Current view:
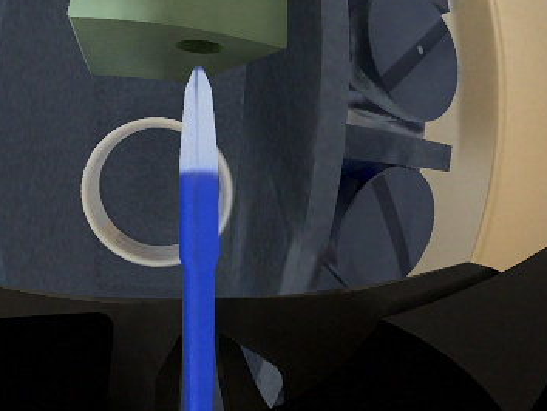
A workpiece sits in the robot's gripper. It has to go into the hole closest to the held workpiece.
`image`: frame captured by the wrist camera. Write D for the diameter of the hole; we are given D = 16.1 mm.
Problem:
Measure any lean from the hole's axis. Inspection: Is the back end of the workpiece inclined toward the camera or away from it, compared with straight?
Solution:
The back end is inclined 16.8° toward the camera.
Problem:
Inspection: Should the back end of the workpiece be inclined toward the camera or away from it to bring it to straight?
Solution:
The back end should be inclined 16.8° away from the camera.
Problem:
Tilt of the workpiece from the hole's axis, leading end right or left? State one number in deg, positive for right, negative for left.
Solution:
-4.3
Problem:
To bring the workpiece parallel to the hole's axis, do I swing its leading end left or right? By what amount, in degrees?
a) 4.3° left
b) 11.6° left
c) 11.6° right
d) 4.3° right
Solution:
d
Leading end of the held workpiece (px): (198, 68)
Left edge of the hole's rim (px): (174, 45)
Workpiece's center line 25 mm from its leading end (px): (198, 140)
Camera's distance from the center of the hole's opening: 9.5 cm
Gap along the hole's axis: 6.7 mm
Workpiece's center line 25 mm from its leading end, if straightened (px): (192, 142)
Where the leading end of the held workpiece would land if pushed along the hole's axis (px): (199, 49)
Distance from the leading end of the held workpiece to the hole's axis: 2.6 mm
